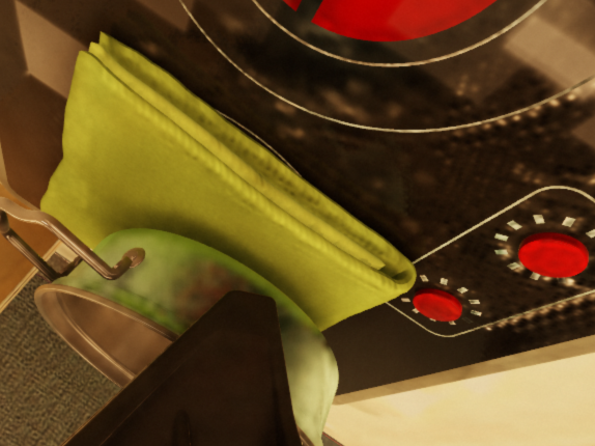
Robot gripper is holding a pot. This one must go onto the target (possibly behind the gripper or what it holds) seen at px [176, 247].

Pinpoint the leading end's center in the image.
[217, 311]
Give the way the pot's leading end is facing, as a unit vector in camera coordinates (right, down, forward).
[0.48, -0.71, 0.52]
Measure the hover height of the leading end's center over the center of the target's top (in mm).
8
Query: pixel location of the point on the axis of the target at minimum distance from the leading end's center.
[163, 266]
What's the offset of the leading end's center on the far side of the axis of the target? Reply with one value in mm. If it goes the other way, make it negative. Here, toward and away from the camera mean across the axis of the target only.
+7
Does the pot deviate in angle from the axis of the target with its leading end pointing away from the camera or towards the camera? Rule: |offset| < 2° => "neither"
neither
